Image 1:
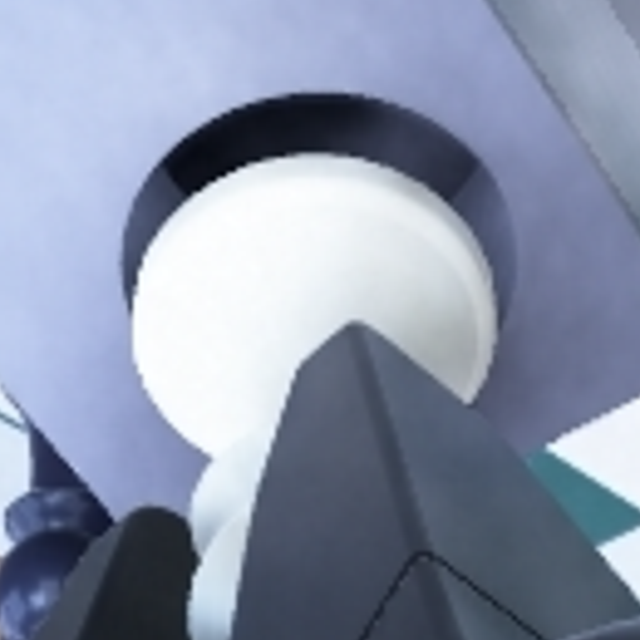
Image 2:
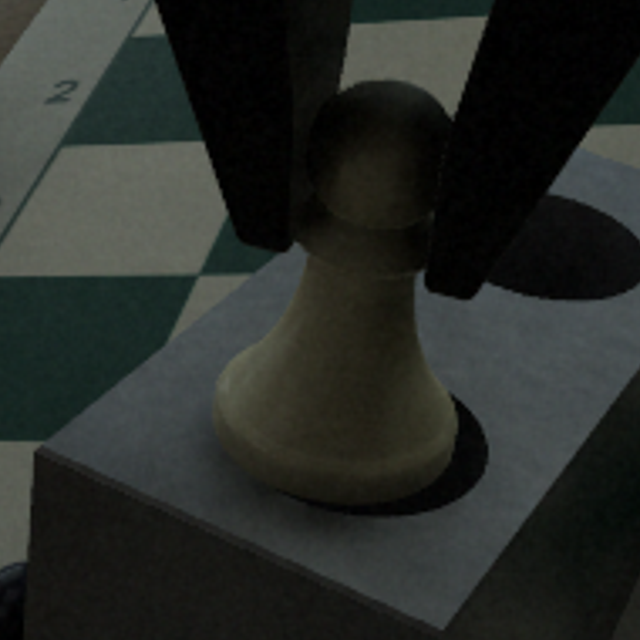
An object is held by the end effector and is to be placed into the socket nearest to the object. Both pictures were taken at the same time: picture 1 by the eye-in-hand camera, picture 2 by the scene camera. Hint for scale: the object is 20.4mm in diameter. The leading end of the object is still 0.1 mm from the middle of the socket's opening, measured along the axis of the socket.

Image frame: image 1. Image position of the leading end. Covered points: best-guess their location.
x=315, y=301
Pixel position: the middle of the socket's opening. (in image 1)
x=320, y=266
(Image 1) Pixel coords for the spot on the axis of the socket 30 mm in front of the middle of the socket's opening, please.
x=318, y=620
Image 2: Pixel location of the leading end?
x=331, y=434
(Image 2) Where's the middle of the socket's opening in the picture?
x=356, y=432
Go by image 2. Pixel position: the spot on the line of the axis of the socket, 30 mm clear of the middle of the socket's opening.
x=414, y=114
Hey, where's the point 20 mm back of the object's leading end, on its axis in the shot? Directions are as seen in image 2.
x=368, y=230
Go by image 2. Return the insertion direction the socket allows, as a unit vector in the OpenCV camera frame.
[-0.13, 0.83, 0.54]
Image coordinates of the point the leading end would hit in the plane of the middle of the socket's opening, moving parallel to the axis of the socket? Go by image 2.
x=331, y=435
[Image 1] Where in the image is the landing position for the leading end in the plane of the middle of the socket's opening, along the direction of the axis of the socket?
x=315, y=300
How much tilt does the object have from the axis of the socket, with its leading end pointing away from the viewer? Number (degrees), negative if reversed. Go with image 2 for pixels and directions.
0
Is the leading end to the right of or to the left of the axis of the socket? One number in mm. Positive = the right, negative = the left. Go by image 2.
-2.1
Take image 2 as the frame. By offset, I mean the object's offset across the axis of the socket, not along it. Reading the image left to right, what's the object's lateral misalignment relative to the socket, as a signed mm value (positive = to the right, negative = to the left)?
-2.1 mm
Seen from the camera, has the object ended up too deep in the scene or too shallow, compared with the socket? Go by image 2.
Too shallow
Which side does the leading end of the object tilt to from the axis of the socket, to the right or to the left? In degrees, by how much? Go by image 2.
0 degrees
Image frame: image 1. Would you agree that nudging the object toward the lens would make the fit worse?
No
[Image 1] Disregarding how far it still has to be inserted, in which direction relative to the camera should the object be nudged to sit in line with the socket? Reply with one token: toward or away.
toward
